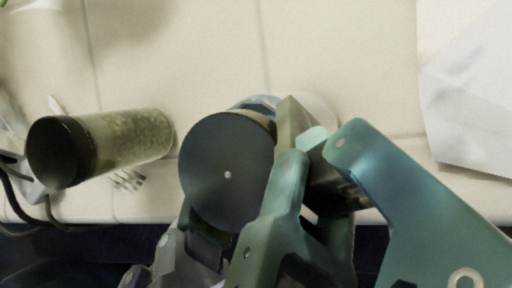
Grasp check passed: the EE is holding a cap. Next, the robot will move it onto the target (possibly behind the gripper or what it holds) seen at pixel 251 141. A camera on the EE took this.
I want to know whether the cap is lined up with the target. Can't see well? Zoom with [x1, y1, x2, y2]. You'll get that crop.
[160, 38, 410, 288]
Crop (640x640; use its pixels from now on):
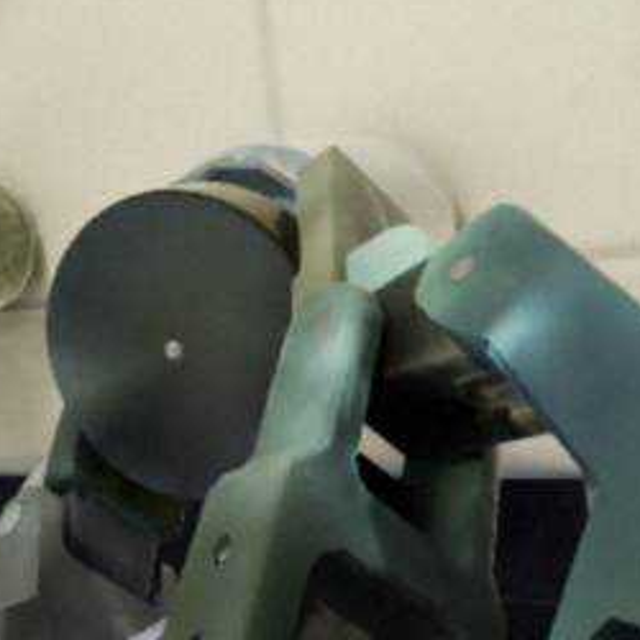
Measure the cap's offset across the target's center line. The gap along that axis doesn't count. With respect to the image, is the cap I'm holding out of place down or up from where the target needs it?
down
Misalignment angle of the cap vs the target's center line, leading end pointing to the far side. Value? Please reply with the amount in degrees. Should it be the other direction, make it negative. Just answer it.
-1
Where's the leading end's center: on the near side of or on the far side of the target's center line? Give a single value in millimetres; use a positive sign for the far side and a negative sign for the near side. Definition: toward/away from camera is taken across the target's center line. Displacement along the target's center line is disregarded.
-7.4
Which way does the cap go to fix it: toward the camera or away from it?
Away from the camera, 7.4 mm.
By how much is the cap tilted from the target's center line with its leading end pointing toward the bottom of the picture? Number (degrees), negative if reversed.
-2
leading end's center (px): (214, 330)
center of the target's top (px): (235, 264)
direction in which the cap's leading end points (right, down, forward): [0.42, -0.17, 0.89]
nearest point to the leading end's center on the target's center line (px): (154, 289)
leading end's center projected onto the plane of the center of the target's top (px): (287, 299)
